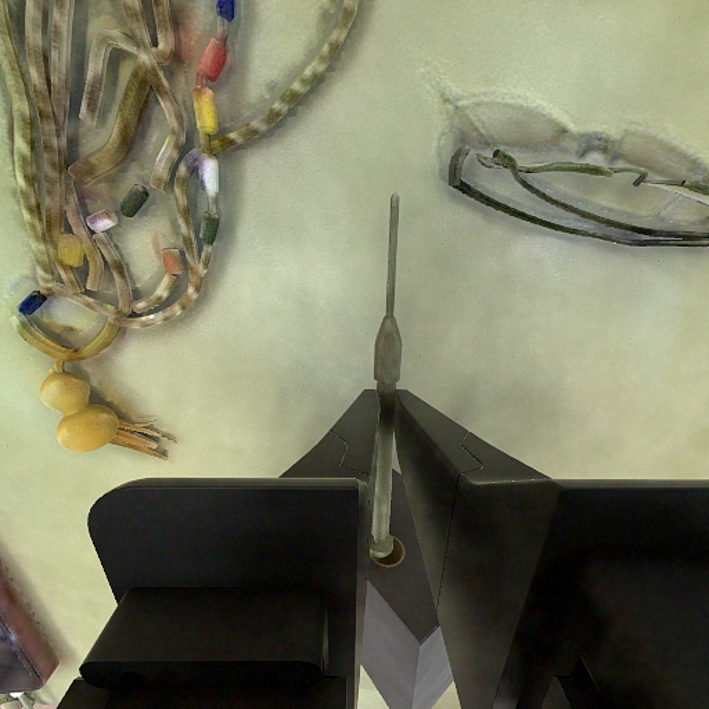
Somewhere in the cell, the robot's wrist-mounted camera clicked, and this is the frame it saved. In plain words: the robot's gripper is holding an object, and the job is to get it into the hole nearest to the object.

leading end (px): (378, 548)
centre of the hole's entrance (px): (386, 549)
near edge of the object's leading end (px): (377, 560)
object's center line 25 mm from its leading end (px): (381, 495)
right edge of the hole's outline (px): (402, 552)
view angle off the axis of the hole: 41 deg
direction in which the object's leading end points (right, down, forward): [-0.01, 0.95, 0.32]
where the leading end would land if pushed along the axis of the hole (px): (378, 552)
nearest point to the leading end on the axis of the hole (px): (386, 545)

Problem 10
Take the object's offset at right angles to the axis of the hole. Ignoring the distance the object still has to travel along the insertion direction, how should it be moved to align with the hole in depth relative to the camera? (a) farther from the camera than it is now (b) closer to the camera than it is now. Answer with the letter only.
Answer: a

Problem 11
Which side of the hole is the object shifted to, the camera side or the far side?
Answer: The camera side, 2 mm.
